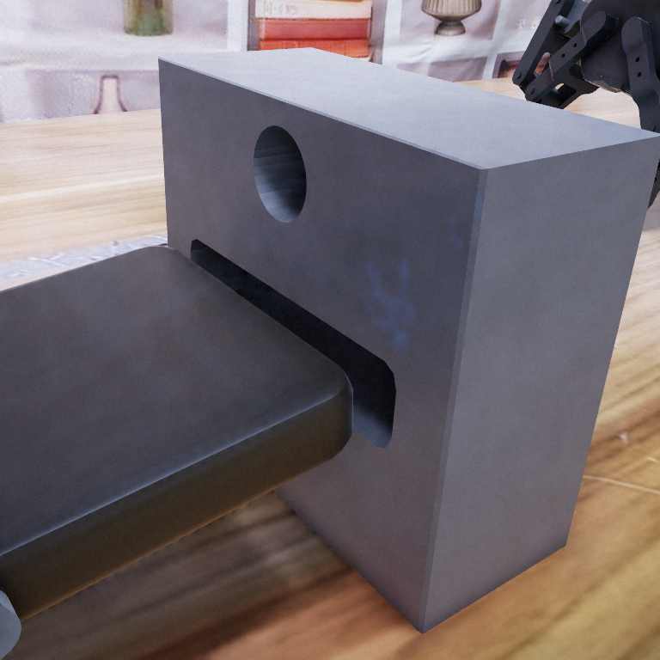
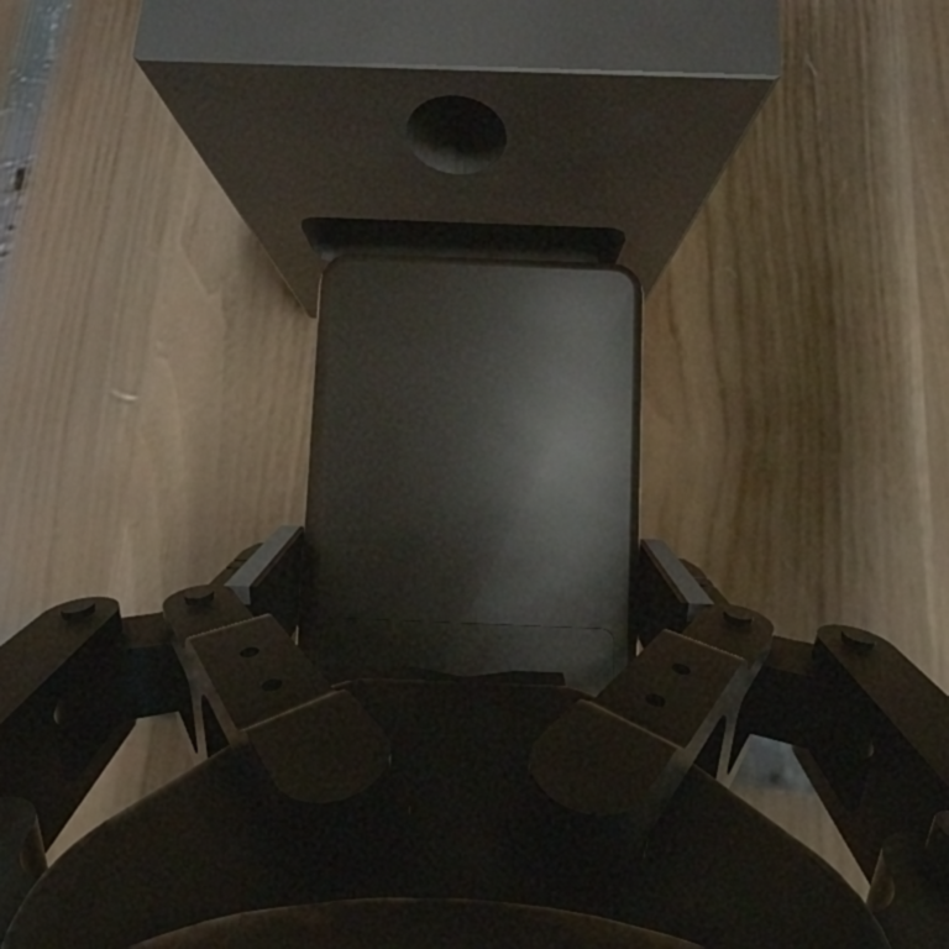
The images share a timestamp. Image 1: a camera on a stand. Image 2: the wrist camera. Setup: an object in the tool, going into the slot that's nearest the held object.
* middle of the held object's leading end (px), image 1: [255, 326]
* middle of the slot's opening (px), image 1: [276, 330]
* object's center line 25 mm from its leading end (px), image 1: [157, 364]
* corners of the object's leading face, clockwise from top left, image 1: [173, 242], [358, 373], [358, 433], [180, 292]
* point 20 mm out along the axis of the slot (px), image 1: [204, 351]
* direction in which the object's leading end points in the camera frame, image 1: [0.80, -0.33, 0.51]
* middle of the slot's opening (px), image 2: [463, 246]
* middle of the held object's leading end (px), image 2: [482, 266]
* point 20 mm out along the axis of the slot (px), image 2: [459, 311]
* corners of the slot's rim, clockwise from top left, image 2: [295, 216], [630, 228], [611, 272], [318, 261]
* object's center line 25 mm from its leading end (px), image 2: [478, 357]
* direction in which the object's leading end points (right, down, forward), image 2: [0.04, -1.00, 0.08]
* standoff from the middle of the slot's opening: 10.0 mm
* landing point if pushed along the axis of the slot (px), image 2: [484, 233]
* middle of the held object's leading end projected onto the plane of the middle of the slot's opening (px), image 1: [290, 316]

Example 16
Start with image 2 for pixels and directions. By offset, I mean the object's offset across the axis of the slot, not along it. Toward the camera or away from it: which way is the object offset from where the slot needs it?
Toward

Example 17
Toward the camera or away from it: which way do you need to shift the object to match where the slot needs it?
Away

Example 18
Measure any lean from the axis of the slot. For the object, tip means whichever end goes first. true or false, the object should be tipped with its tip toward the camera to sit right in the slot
false

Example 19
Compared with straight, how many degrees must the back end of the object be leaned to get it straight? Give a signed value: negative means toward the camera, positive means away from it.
-6°

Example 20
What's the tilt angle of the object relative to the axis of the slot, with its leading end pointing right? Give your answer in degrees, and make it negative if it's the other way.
-1

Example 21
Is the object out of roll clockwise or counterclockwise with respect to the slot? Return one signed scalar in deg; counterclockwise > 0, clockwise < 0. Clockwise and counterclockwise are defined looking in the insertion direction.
-1

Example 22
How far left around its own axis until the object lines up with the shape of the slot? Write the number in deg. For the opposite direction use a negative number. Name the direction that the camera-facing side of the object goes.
+1

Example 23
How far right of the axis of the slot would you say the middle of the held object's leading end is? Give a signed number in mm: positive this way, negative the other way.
+5.7

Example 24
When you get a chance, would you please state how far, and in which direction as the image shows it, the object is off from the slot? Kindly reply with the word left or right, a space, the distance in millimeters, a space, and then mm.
right 5.7 mm

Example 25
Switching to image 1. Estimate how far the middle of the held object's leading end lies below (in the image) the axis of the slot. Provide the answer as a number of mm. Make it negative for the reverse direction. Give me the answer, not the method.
-2.4

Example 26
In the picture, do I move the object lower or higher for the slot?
Move it lower in the picture.
